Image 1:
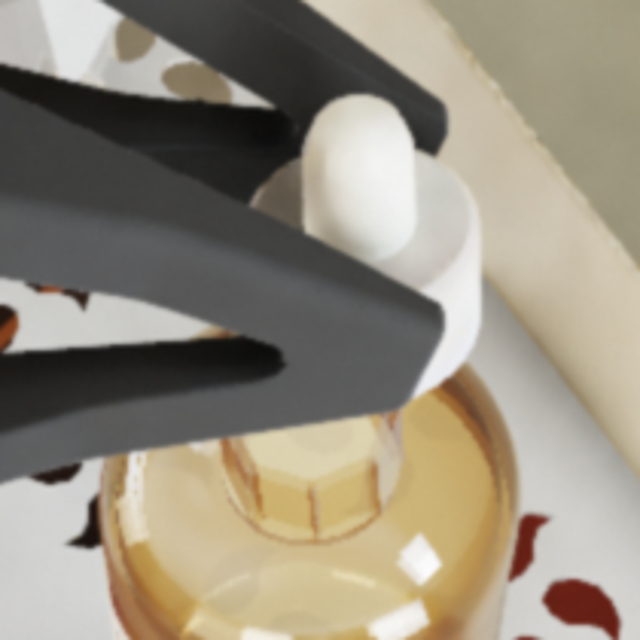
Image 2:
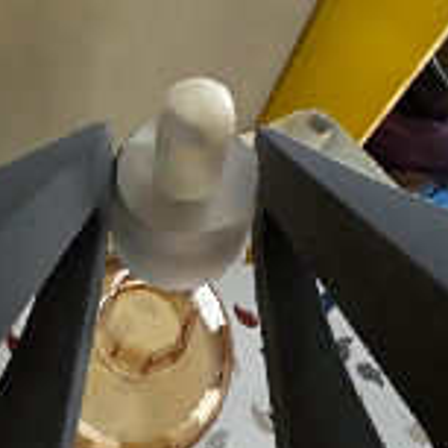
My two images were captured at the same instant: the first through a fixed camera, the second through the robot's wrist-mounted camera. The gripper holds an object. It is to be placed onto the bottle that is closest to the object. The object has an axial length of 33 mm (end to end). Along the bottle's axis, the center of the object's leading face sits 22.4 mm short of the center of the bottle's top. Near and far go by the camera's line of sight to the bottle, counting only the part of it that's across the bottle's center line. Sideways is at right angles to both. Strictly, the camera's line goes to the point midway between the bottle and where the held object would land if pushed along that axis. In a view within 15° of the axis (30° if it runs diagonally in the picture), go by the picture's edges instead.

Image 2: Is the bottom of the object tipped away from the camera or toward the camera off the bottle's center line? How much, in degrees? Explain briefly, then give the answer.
Bottom at (178, 223)
30 mm back along its center line: (182, 117)
If it were straight, that would be at (225, 112)
The difference has a component of 18.3 px toward the camera
At about 5.29 px/mm, that's 18.3 / 5.29 = 3.5 mm
Its tail end leans asin(3.5 / 30) = 7° that way, so its bottom points away from the camera
=> away, 7°
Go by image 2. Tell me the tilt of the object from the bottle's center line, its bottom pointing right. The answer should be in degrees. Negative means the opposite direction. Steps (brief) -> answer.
Bottom at (178, 223)
30 mm back along its center line: (182, 117)
If it were straight, that would be at (225, 112)
The difference has a component of 36.5 px left
At about 7.42 px/mm, that's 36.5 / 7.42 = 4.9 mm
Its tail end leans asin(4.9 / 30) = 9° that way, so its bottom points right
=> 9
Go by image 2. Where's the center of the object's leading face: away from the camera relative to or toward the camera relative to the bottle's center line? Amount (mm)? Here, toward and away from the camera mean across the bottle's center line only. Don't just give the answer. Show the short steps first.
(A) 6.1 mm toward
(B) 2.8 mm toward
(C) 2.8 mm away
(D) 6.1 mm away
Image 2: bottom at (178, 223), bottle at (152, 306)
Image 1: bottom at (363, 316), bottle at (309, 410)
Let g be the gap along the axis, d the offset away from image 2's camera, and s the offset to the right in image 2
s ≈ -1.9 mm
In image 2 it looks 14.5 mm out along the axis: 0.4 g + 0.92 d + 0.02 s = 14.5
In image 1 it looks 9.2 mm out along the axis: 0.45 g - 0.39 d - 0.8 s = 9.2
Solving: g = 22.3 mm, d = 6.1 mm
=> D
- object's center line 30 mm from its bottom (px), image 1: (342, 121)
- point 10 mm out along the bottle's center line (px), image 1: (305, 368)
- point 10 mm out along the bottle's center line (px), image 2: (162, 286)
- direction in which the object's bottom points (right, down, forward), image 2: [-0.02, 0.64, 0.77]
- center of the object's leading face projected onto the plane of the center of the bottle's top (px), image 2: (155, 276)
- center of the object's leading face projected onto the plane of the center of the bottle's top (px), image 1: (368, 413)
